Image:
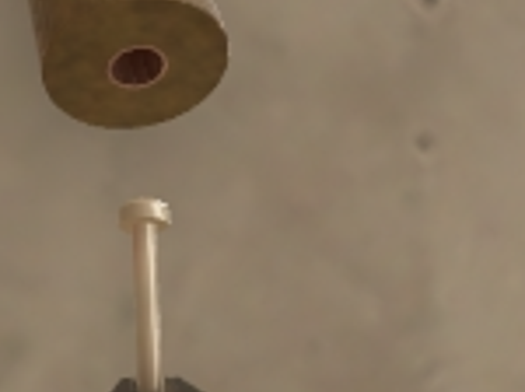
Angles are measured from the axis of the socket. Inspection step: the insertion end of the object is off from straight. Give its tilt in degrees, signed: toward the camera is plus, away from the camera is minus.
13°
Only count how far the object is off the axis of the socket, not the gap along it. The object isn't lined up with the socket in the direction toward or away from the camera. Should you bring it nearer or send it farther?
Nearer
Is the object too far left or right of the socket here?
left
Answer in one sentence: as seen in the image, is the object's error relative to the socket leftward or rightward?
Its error is leftward.
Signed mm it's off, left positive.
5 mm
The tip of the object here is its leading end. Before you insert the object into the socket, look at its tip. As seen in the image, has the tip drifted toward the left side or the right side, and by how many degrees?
The right side, 10 degrees
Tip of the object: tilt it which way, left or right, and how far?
10° to the left
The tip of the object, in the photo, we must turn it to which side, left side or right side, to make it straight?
left
